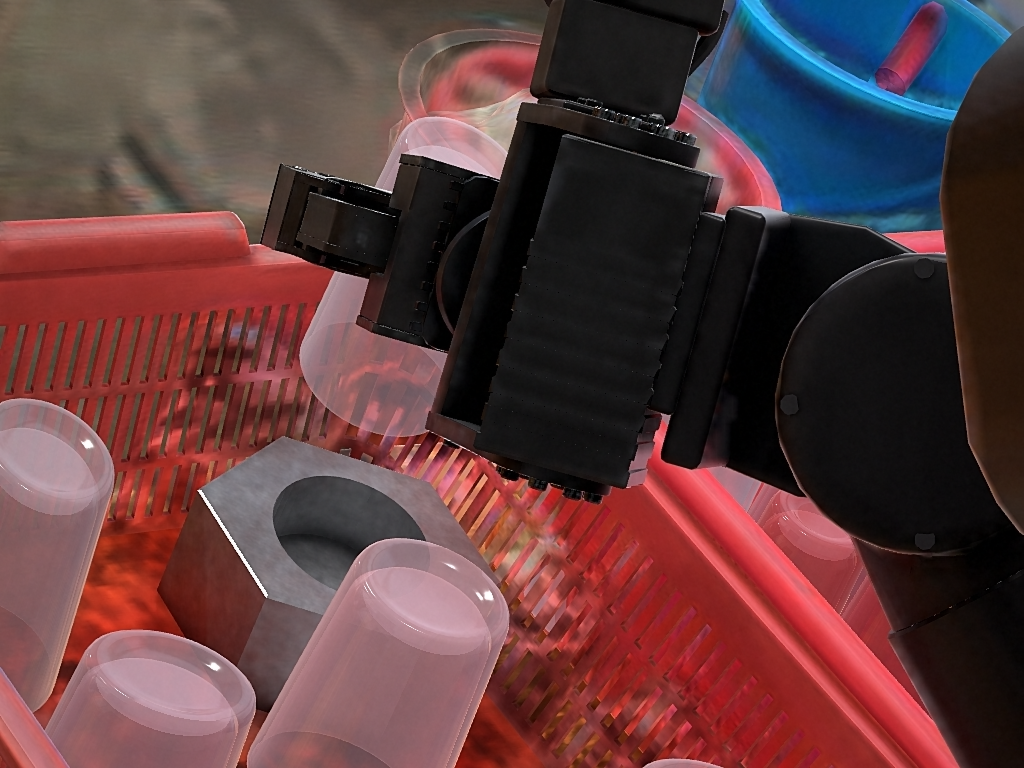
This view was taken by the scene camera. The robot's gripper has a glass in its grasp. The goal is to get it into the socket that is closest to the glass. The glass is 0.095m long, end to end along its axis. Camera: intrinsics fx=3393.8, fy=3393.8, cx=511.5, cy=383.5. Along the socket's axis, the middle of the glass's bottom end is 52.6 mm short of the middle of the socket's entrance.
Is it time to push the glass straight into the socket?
Not yet. Shift the glass 14.5 mm to the right and 16.8 mm toward the viewer. Then guide it straight in.
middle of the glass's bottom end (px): (374, 378)
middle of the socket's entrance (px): (351, 536)
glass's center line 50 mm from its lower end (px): (423, 264)
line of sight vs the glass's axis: 56.8°
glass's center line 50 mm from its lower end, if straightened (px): (424, 262)
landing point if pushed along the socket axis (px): (324, 495)
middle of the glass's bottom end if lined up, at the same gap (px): (403, 419)
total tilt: 1.9°
